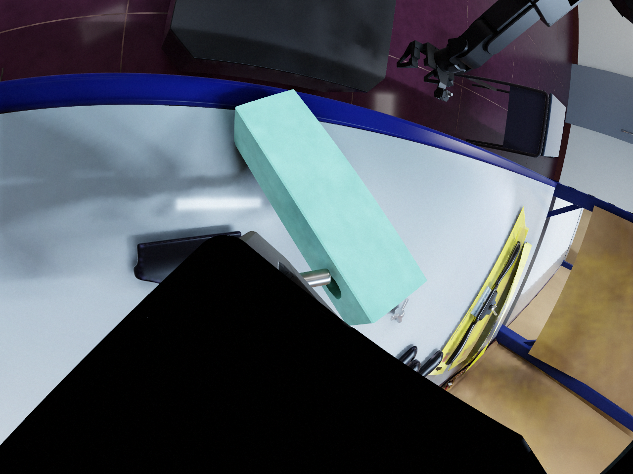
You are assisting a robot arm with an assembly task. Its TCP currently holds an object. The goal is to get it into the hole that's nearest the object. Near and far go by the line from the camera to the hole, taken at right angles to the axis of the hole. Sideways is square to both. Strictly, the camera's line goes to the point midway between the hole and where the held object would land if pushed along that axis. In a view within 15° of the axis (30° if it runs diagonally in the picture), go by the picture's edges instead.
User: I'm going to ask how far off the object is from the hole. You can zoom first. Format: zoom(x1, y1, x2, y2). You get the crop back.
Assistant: zoom(250, 210, 360, 320)
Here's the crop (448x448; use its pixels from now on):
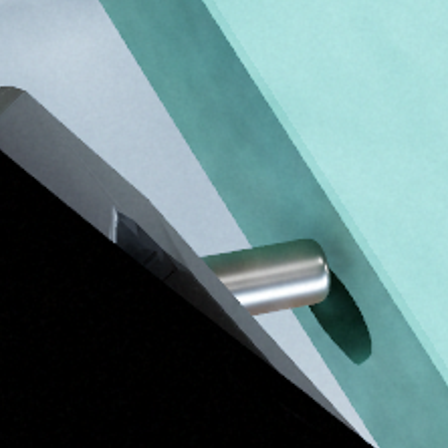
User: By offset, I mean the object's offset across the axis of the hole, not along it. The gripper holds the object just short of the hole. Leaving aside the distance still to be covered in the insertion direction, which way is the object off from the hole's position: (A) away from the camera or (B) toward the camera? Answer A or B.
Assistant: B
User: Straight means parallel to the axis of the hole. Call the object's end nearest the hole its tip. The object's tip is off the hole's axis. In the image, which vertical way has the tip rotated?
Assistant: Down
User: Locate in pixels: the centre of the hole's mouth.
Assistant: (332, 307)
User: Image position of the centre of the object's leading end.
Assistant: (320, 269)
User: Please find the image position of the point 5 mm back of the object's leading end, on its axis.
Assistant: (256, 281)
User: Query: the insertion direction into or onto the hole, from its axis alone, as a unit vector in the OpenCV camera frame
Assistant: [0.81, -0.45, 0.37]
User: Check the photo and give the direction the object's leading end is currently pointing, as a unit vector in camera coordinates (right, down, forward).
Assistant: [0.93, -0.13, 0.34]
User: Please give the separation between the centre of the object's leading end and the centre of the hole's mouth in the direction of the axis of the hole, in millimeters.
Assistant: 1 mm
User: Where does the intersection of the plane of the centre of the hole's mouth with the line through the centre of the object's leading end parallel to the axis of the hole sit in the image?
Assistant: (333, 260)
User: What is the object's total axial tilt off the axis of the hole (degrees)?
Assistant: 20°
